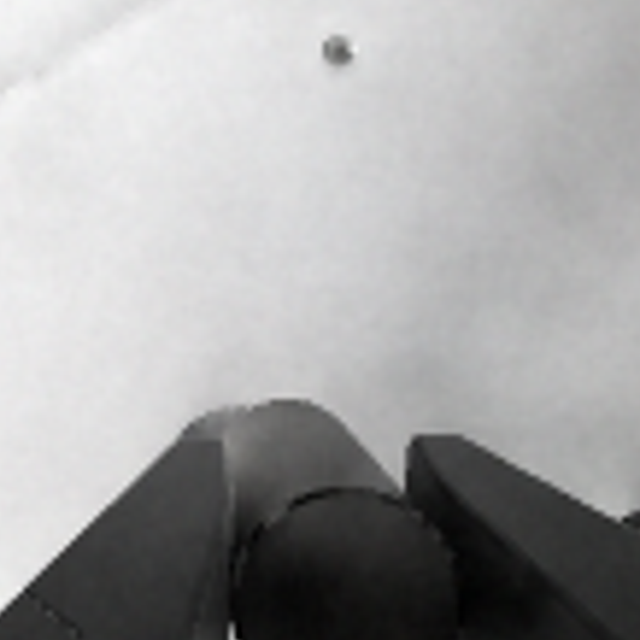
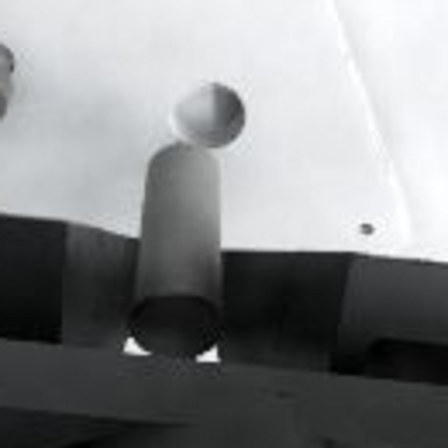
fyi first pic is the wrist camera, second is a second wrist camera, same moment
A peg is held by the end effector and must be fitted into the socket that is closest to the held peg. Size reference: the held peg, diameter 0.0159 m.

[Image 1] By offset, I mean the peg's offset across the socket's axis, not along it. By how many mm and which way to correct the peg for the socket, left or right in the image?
5 mm left

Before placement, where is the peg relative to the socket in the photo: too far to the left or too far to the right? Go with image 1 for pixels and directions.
It's too far to the right.

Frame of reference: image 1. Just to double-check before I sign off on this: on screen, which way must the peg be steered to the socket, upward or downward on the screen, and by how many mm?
Downward, 4 mm

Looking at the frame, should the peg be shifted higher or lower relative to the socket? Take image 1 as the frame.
Lower

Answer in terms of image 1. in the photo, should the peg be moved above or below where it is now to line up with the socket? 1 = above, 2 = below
2
